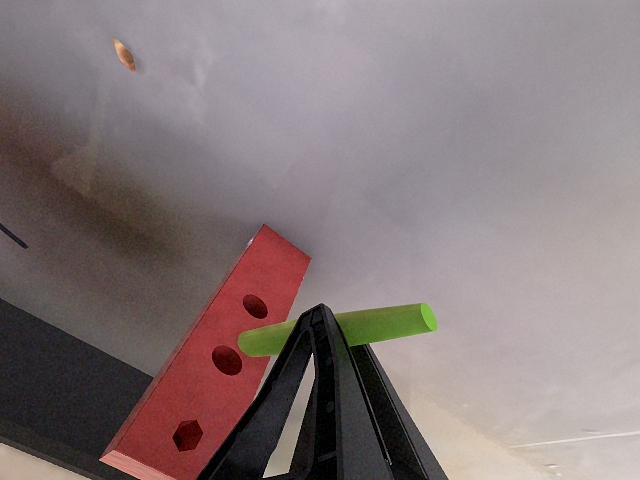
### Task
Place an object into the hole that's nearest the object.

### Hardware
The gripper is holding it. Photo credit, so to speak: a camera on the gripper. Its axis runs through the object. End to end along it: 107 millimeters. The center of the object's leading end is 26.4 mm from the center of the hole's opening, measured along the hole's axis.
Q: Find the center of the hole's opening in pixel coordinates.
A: (227, 360)

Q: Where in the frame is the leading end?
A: (246, 344)

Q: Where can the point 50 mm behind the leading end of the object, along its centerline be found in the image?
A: (308, 335)

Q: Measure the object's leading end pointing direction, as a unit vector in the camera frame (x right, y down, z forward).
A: [-0.70, 0.30, 0.65]

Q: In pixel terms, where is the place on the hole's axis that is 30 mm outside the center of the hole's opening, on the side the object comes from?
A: (249, 344)

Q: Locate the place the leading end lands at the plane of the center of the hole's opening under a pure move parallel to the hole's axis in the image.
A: (227, 359)

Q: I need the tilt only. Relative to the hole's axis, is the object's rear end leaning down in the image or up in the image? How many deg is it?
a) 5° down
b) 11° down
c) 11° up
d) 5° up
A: b

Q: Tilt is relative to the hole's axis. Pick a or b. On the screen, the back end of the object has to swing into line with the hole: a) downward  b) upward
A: b

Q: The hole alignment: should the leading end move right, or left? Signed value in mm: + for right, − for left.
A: 0.3

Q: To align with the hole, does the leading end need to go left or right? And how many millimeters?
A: Right, 0.3 mm

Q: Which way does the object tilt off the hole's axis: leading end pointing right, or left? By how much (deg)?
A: Left, 10°

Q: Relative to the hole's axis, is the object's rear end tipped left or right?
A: Right
